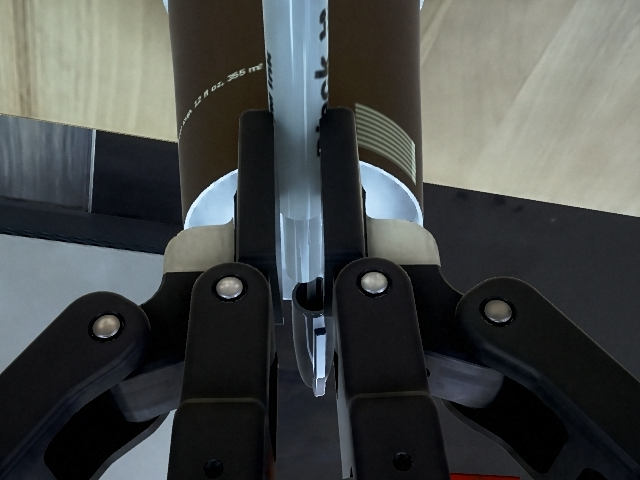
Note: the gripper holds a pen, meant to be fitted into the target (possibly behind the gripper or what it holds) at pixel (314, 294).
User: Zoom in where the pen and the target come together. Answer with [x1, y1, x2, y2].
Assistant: [210, 180, 370, 340]
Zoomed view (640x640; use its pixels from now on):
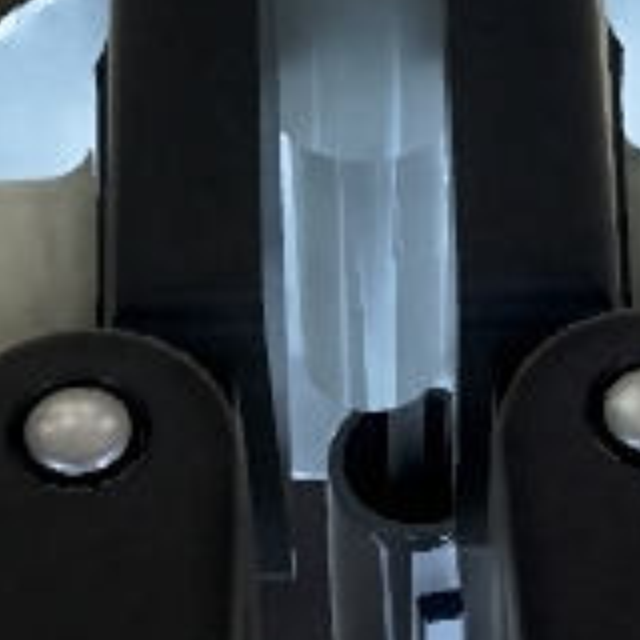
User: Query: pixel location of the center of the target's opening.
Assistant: (418, 458)
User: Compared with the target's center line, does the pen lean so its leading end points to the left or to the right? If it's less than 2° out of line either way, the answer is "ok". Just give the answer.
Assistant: ok
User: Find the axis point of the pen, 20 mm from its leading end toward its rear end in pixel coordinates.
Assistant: (367, 153)
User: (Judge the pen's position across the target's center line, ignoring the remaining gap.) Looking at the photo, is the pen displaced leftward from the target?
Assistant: Yes
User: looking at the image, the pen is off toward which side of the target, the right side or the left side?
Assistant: the left side
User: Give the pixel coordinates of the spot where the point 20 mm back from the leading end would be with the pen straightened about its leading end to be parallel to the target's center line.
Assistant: (368, 151)
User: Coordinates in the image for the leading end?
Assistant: (372, 352)
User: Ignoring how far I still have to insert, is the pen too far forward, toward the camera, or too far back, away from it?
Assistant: It's too far forward.
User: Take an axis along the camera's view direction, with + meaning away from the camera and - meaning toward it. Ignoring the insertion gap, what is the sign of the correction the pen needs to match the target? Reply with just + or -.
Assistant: +
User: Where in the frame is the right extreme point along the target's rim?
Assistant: (496, 458)
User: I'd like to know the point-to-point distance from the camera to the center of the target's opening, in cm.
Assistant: 20.1 cm
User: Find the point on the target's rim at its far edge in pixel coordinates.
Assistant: (417, 394)
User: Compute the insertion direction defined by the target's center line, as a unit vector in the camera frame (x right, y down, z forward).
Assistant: [-0.01, 0.60, 0.80]
